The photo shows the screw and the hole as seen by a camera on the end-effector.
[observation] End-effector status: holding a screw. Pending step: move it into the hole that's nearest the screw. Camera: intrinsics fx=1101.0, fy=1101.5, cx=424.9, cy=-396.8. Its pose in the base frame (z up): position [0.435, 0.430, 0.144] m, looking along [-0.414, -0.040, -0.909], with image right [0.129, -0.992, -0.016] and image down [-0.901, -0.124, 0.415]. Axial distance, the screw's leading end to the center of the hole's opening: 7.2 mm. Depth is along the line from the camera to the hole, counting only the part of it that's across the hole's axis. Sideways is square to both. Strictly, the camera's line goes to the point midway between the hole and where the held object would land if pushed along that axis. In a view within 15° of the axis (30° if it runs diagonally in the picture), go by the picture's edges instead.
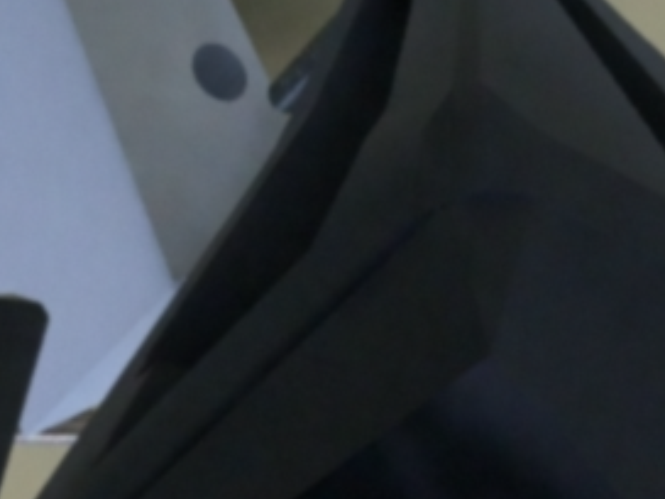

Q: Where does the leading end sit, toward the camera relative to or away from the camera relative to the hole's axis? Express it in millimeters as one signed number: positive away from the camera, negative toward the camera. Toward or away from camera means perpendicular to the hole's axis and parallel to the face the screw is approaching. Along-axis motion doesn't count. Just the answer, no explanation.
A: -3
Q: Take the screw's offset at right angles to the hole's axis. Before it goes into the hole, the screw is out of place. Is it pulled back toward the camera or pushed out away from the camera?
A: Pulled back
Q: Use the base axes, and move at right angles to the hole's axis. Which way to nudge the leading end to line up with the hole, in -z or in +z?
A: -z
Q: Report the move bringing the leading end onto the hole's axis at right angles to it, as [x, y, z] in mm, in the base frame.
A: [3.4, 6.2, -6.3]
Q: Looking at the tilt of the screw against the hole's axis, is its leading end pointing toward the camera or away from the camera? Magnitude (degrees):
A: 1° toward
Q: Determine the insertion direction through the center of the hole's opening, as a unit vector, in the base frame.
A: [-0.88, 0.48, 0.00]
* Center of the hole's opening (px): (219, 71)
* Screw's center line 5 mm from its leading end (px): (300, 78)
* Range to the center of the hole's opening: 17.8 cm
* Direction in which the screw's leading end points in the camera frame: [-0.59, 0.74, 0.33]
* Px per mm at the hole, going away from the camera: 5.2
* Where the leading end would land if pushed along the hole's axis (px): (253, 128)
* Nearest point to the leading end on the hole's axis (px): (245, 42)
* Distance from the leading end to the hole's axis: 9 mm
